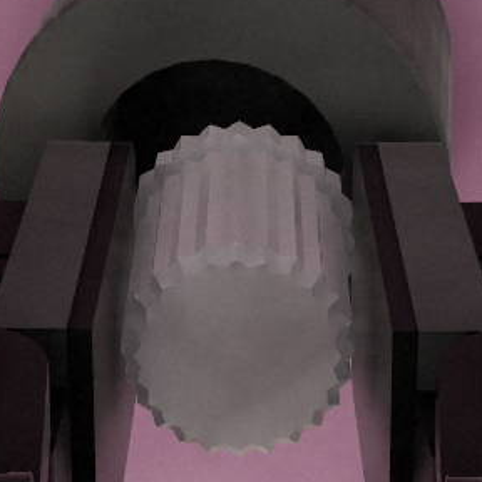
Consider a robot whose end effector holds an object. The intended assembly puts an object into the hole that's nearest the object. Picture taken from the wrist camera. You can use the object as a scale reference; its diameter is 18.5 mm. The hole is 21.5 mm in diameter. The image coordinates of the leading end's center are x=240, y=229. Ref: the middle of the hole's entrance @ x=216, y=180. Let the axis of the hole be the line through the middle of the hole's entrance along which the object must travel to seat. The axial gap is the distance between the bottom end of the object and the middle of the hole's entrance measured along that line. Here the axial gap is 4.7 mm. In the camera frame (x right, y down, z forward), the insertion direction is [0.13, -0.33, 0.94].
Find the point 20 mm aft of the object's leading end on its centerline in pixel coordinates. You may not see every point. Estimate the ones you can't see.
x=237, y=336
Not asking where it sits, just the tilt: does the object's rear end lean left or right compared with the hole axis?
right
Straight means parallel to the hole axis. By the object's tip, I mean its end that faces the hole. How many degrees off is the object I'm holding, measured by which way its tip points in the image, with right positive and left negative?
-5°
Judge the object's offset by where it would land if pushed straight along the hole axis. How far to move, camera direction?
1 mm toward the camera.
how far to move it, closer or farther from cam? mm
closer, 1 mm
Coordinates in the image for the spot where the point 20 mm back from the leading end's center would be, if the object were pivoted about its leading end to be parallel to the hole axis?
x=209, y=353
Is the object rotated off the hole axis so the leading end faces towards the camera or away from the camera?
away
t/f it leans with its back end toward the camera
true
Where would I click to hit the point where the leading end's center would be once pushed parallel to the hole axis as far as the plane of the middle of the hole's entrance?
x=246, y=204
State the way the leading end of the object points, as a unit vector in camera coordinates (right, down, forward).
[0.03, -0.26, 0.96]
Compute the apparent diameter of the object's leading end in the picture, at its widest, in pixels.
229 px
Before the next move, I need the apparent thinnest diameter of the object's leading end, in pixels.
212 px
